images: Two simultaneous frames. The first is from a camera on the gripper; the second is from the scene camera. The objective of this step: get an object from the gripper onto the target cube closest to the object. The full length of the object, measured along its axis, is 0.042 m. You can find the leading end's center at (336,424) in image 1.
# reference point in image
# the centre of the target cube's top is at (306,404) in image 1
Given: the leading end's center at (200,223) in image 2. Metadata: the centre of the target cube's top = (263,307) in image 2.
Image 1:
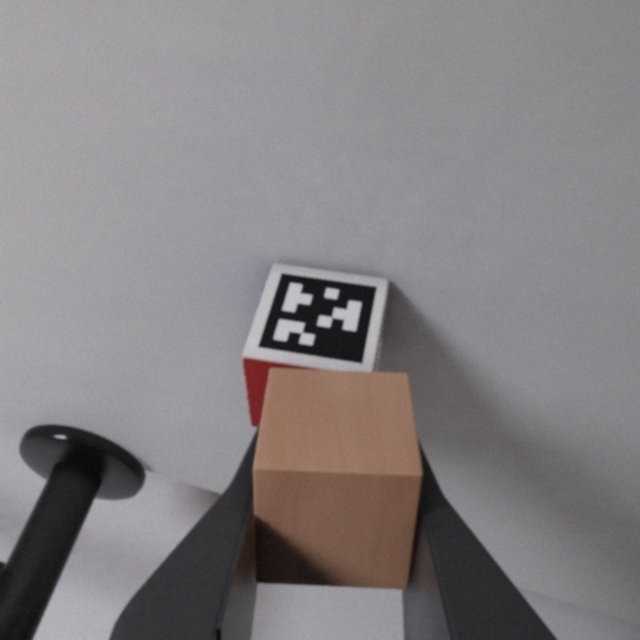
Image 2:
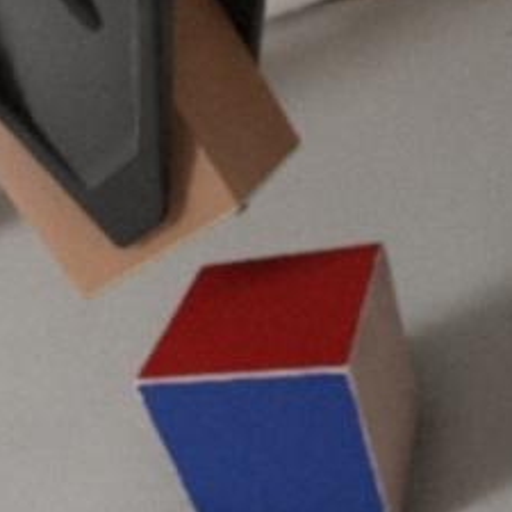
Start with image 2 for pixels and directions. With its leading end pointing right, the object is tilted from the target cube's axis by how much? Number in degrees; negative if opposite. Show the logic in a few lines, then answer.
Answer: Leading end at (200,223)
10 mm back along its center line: (171,179)
If it were straight, that would be at (184,176)
The difference has a component of 12.8 px left
At about 5.25 px/mm, that's 12.8 / 5.25 = 2.4 mm
Its rear end leans asin(2.4 / 10) = 14° that way, so its leading end points right
Answer: 14
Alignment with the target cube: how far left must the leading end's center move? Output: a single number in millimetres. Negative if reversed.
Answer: -5.9
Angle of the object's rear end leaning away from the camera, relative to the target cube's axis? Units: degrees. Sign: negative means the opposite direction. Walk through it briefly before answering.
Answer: If it were straight, the object would be seen about 67° from end-on
It's seen about 84° from end-on
Its rear end leans 84 - 67 = 17° farther from the camera, so its leading end points closer to the camera
Answer: 17
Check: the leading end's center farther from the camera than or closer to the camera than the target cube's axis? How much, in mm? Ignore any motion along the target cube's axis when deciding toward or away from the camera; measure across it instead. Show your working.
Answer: Image 2: leading end at (200,223), target cube at (263,307)
Image 1: leading end at (336,424), target cube at (306,404)
Let g be the gap along the axis, d the offset away from image 2's camera, and s the offset to the right in image 2
s ≈ -5.9 mm
In image 2 it looks 19.5 mm out along the axis: 0.87 g + 0.5 d + 0.01 s = 19.5
In image 1 it looks 10.0 mm across the axis (right is positive): 0.83 d + 0.56 s = 10.0
Solving: g = 13.3 mm, d = 16.0 mm
Answer: 16.0 mm farther
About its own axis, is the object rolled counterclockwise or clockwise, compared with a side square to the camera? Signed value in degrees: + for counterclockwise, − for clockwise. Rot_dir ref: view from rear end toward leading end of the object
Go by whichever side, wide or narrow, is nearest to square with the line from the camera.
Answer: -30
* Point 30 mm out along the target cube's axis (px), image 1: (285,488)
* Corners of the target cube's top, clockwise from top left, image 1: (239,355), (372,376), (364,447), (249,427)
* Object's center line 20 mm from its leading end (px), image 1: (335,470)
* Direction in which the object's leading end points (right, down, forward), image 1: [0.03, -0.49, 0.87]
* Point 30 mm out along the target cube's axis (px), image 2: (213,159)
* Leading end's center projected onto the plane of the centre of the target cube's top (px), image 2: (221,280)
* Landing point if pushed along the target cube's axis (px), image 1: (343,387)
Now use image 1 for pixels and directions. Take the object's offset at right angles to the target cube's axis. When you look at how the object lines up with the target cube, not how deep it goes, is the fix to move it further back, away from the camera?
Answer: Yes
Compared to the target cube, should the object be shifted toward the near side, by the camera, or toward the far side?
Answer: Toward the far side, 13.7 mm.
